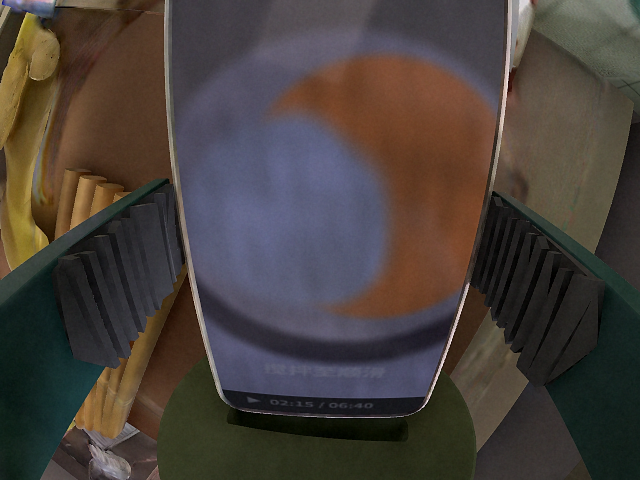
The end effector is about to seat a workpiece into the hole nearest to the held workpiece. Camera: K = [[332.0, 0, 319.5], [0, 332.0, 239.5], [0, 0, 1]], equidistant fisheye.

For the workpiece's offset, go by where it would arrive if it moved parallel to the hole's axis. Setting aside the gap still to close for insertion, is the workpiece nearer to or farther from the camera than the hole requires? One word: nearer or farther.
nearer

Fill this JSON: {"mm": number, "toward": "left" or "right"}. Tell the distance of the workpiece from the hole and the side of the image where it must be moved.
{"mm": 2.3, "toward": "left"}

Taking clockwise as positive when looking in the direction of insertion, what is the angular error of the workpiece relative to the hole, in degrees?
-5°

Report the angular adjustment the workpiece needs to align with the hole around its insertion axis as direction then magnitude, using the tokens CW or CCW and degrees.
CW 5
